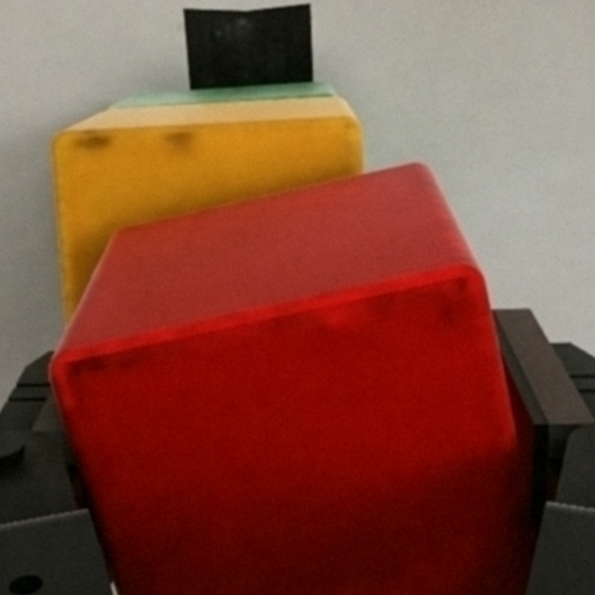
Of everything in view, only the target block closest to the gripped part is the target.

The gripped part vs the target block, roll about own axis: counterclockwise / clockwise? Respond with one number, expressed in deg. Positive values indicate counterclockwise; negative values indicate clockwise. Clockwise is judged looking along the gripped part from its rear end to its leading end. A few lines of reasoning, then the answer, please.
Across its leading end, its midline runs from x=152, y=374 to x=458, y=308
Matched to the target block, that would run from x=148, y=349 to x=461, y=334
So it's rolled about 10° counterclockwise
=> 10
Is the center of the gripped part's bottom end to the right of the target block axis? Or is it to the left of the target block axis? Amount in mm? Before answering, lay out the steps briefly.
Leading end at x=304, y=342, target block at x=213, y=279
Gap along the axis ≈ 5.4 mm
Pushed straight on, it lands at x=304, y=332
Its miss has a component of 90.4 px right
Scale that way ≈ 6.57 px/mm
Offset = 90.4 / 6.57 = 13.8 mm
=> right, 13.8 mm
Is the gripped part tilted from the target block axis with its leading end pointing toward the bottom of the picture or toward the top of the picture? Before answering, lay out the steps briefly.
Leading end at x=304, y=342
30 mm back along its center line: x=307, y=440
If it were straight, that would be at x=306, y=412
The difference has a component of 28.7 px toward the bottom of the picture
At about 7.9 px/mm, that's 28.7 / 7.9 = 3.6 mm
Its rear end leans asin(3.6 / 30) = 7° that way, so its leading end points toward the top of the picture
=> up
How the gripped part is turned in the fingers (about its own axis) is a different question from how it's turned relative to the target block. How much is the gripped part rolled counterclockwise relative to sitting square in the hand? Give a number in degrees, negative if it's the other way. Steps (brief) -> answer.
Across its leading end, its midline runs from x=152, y=374 to x=458, y=308
Square in the fingers, that would run from x=147, y=345 to x=461, y=339
So it's rolled about 12° counterclockwise
=> 12
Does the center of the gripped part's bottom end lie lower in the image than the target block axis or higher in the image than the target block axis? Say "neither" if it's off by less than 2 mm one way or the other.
lower
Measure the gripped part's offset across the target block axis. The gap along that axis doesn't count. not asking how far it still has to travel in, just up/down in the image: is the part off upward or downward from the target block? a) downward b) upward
a
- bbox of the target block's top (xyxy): [48, 118, 373, 434]
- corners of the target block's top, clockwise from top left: x=48, y=134, x=360, y=118, x=373, y=420, x=73, y=434
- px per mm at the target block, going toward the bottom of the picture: 6.4
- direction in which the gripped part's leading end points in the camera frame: [0.01, -0.26, 0.97]
